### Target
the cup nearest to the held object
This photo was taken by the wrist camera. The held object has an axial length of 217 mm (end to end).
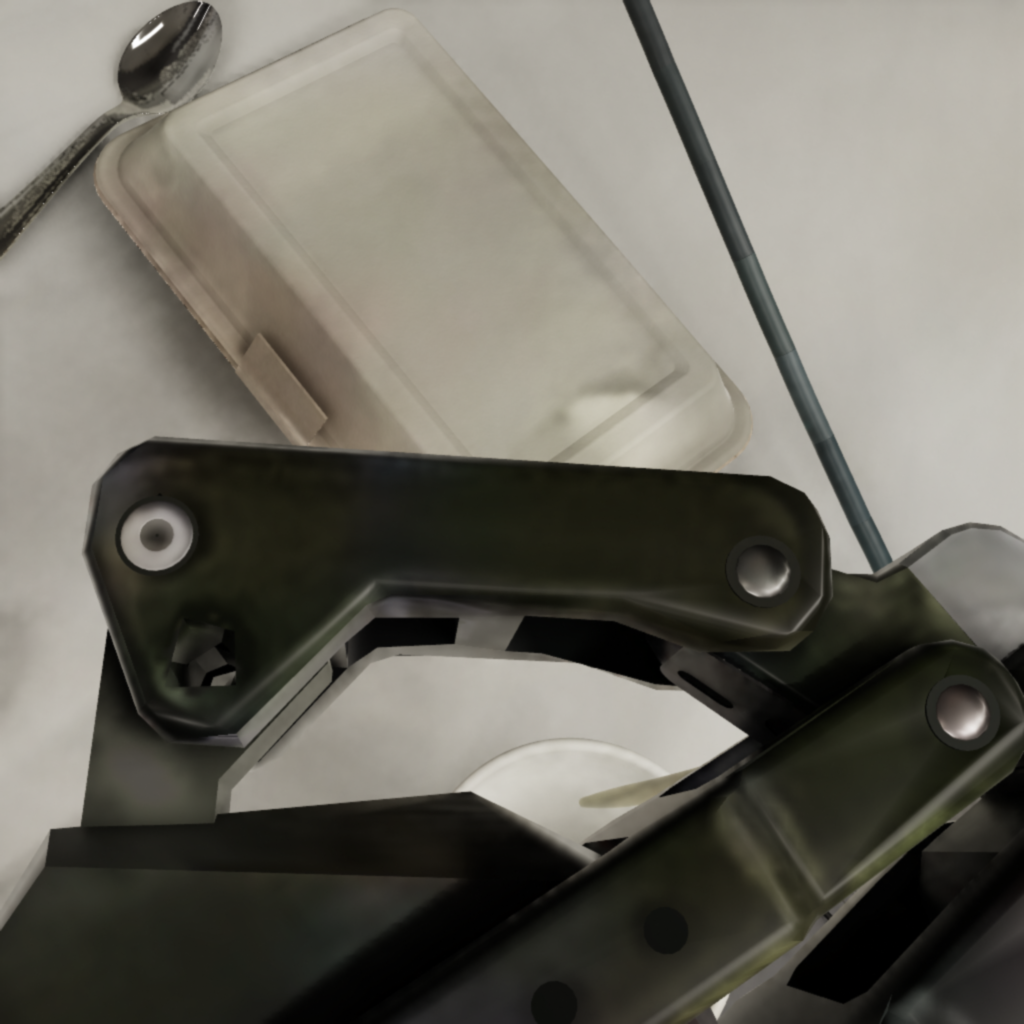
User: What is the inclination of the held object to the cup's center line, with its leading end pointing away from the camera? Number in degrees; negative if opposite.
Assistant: -1
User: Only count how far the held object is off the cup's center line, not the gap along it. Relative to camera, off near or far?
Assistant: Far
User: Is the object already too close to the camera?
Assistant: No
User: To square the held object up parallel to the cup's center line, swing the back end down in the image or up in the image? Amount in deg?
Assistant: 1° up
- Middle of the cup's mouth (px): [580, 910]
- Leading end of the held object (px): [583, 802]
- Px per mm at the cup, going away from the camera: 3.8
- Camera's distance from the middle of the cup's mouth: 31.3 cm
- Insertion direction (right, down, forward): [-0.21, 0.34, 0.92]
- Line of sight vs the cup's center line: 15°
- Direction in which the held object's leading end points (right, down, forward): [-0.22, 0.33, 0.92]
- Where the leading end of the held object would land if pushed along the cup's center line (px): [582, 803]
